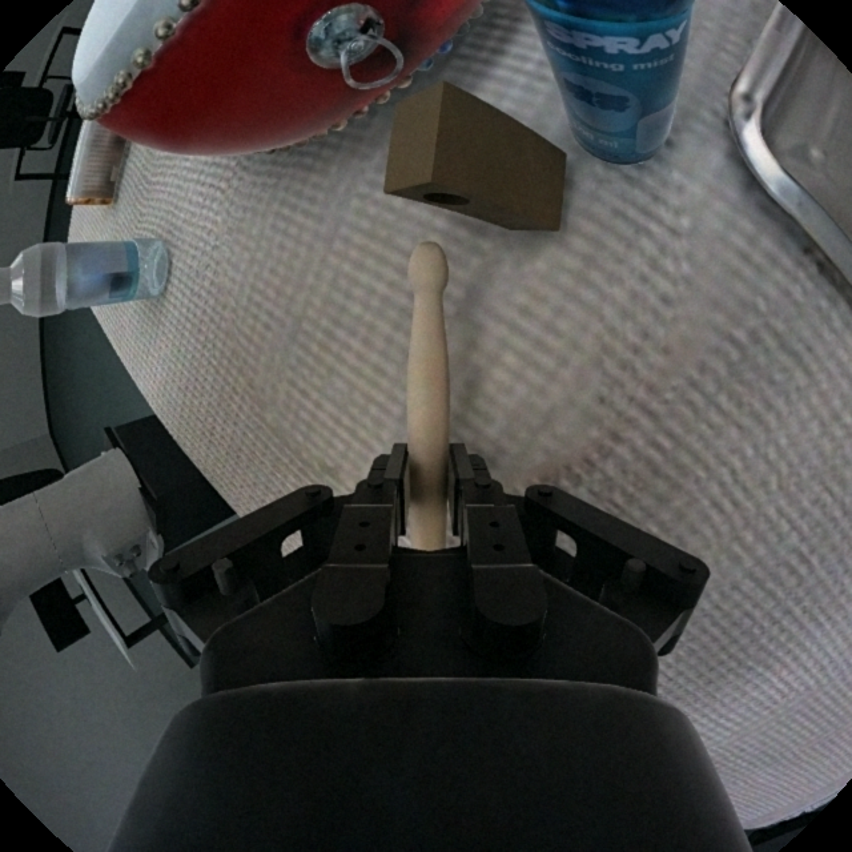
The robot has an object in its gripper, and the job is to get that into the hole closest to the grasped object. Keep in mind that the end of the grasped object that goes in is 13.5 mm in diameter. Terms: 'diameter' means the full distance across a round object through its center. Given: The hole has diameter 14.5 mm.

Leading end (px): (428, 241)
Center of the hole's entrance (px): (446, 199)
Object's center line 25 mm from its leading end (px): (428, 315)
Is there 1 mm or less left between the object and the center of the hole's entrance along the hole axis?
No
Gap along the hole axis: 13.3 mm
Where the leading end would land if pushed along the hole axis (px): (432, 203)
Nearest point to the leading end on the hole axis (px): (441, 239)
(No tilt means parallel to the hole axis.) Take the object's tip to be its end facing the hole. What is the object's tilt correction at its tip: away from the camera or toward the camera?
The tip needs 3° away from the camera.
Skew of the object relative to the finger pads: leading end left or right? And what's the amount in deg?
0°
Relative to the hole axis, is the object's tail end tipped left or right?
Right
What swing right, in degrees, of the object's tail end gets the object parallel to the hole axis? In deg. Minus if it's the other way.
-7
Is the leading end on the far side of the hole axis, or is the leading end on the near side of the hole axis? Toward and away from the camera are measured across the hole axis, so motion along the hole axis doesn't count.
Far side
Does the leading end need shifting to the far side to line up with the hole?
No
